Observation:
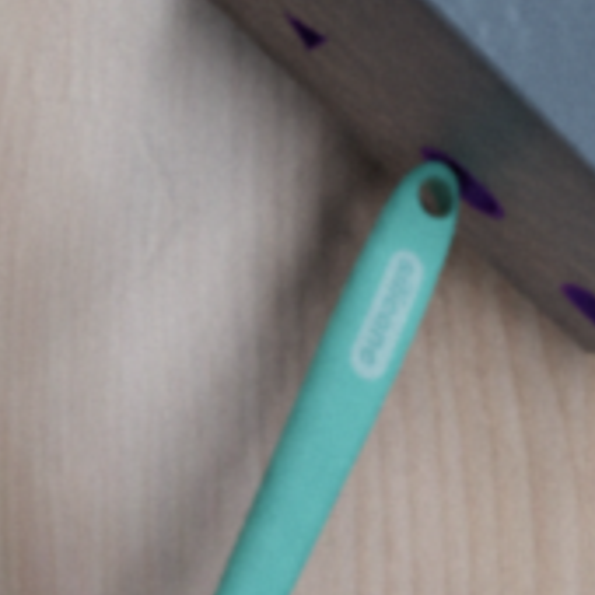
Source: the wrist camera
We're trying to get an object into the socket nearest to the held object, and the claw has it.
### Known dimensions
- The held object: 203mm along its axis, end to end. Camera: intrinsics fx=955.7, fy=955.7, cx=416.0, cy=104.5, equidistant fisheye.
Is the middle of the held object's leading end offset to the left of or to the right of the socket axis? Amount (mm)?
Left, 4.8 mm

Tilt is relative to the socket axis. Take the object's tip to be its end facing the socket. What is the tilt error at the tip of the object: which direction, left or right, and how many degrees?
Left, 12°

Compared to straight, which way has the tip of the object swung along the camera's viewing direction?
Away from the camera

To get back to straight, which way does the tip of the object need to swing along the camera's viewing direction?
Toward the camera
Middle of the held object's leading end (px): (442, 167)
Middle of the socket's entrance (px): (462, 183)
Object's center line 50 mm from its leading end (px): (336, 408)
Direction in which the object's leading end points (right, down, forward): [0.36, -0.75, 0.56]
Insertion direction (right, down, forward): [0.57, -0.72, 0.39]

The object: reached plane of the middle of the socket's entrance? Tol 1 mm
Yes
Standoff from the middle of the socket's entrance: 0.4 mm
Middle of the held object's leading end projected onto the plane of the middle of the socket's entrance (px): (443, 165)
